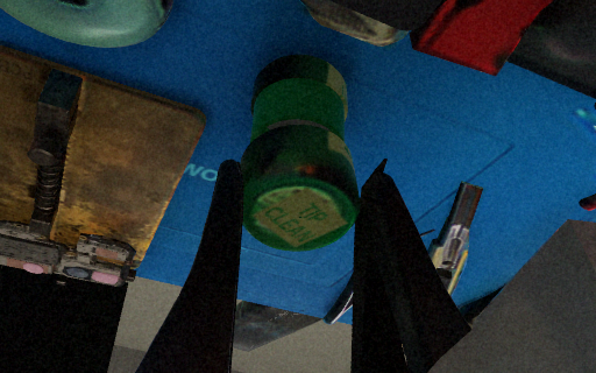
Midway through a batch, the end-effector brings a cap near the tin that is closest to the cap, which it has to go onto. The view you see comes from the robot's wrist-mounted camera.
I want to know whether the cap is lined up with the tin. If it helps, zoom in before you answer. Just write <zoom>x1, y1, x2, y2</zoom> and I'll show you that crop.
<zoom>170, 40, 380, 250</zoom>
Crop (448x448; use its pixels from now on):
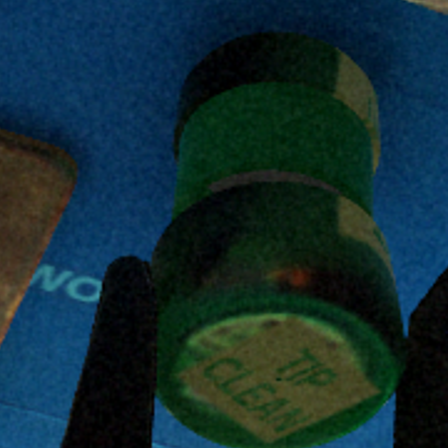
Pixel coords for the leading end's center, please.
(270, 276)
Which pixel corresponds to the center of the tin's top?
(272, 231)
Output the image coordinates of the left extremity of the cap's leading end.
(149, 277)
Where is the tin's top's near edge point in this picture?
(275, 161)
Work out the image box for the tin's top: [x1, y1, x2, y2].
[170, 162, 374, 291]
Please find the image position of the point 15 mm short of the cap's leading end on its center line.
(277, 365)
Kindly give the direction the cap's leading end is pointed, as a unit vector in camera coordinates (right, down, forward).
[-0.05, -0.70, 0.71]
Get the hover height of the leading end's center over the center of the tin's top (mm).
8.8 mm
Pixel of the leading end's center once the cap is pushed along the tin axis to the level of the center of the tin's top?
(273, 221)
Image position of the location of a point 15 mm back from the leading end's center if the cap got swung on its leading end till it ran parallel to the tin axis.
(265, 379)
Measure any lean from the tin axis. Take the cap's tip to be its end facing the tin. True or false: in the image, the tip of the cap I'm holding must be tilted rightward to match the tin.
True
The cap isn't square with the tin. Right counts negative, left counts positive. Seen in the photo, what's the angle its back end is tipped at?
-4.8°
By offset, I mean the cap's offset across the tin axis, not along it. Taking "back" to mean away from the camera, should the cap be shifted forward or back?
back
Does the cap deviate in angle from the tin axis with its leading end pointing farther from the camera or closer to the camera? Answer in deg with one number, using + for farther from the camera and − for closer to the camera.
10.1
